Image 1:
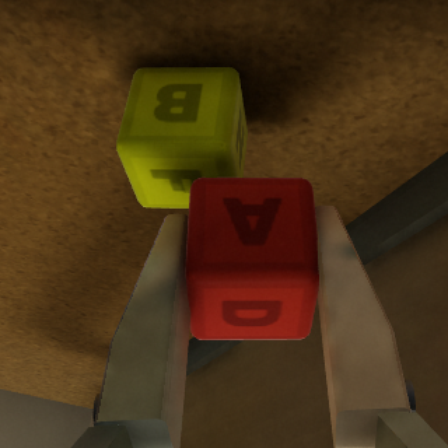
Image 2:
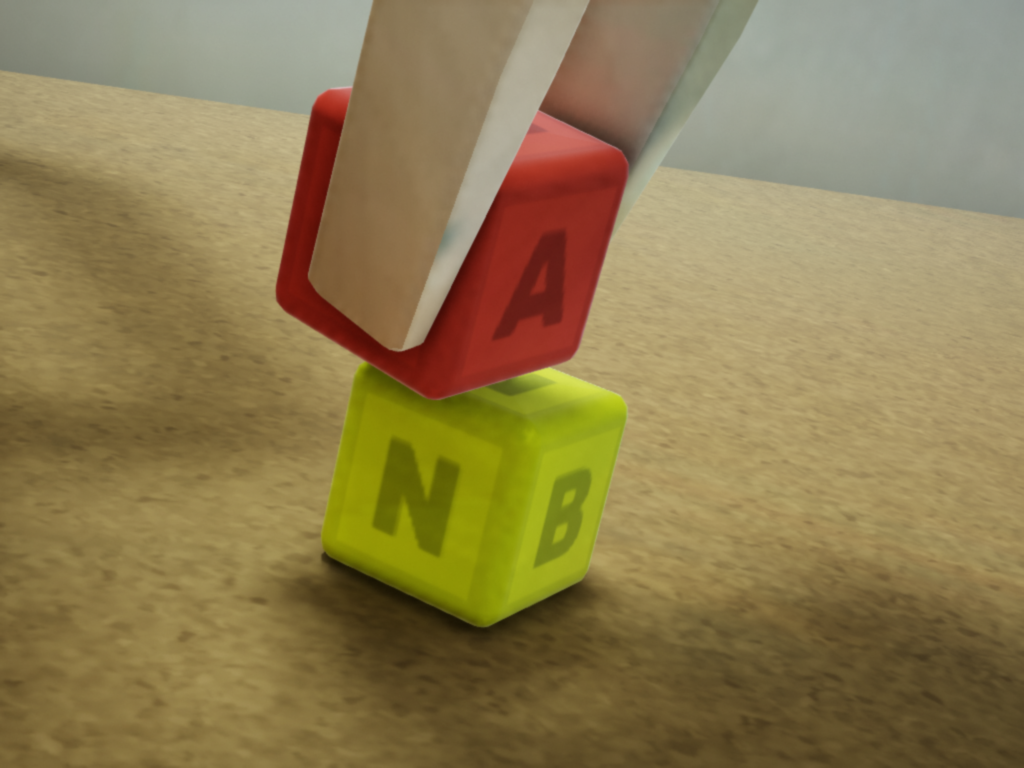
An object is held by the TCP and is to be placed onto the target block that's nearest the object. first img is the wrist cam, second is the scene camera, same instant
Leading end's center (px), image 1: (250, 210)
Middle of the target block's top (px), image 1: (179, 182)
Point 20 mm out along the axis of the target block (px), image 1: (169, 239)
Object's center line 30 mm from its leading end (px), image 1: (252, 299)
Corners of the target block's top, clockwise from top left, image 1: (115, 150), (224, 151), (237, 211), (140, 209)
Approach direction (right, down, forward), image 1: [0.08, -0.81, 0.58]
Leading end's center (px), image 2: (424, 337)
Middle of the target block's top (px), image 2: (498, 375)
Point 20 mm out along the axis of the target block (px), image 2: (526, 255)
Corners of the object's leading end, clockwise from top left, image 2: (267, 308), (418, 276), (576, 366), (431, 410)
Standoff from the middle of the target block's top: 0.9 cm
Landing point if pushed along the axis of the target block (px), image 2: (412, 392)
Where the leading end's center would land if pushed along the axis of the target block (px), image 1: (252, 186)

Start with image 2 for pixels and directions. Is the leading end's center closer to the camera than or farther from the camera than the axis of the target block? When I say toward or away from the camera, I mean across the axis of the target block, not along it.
Closer

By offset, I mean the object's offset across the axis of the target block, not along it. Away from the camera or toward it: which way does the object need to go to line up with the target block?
away

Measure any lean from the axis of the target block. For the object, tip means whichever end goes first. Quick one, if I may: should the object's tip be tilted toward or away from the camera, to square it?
Toward

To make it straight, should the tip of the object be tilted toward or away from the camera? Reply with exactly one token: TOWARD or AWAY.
TOWARD

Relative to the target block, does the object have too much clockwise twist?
Yes.

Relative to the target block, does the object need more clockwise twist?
No.
